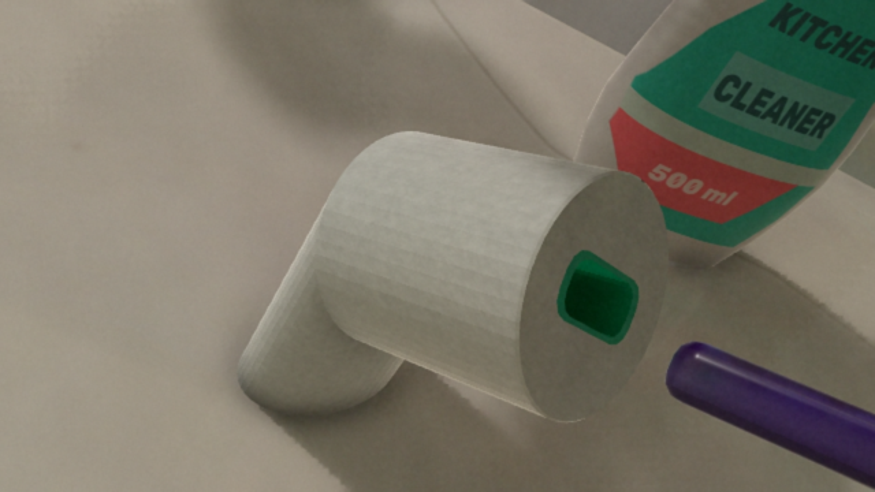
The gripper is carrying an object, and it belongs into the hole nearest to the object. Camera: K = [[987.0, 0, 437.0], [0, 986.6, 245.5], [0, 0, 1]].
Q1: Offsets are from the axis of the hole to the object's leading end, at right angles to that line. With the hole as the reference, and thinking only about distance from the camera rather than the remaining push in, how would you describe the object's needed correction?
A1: Further from the camera
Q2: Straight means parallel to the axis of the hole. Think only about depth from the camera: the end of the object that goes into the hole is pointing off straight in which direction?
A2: Toward the camera
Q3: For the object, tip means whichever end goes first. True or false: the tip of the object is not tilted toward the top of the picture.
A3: False
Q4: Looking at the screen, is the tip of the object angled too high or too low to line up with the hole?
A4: Too high
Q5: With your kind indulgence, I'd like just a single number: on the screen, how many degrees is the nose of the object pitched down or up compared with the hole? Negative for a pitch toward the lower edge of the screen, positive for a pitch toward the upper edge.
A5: +6°
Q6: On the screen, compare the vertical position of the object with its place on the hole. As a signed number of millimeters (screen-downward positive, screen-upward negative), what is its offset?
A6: +7.6 mm
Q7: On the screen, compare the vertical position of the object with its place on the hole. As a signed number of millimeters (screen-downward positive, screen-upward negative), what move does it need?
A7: -7.6 mm
